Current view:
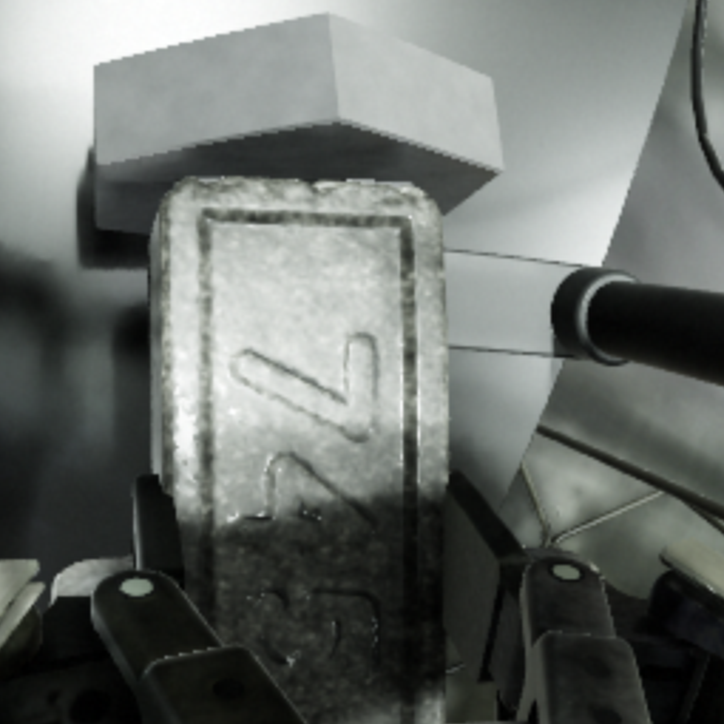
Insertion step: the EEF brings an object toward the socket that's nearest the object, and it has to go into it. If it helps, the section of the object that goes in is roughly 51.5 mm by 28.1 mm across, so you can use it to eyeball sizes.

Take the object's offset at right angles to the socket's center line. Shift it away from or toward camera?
Away
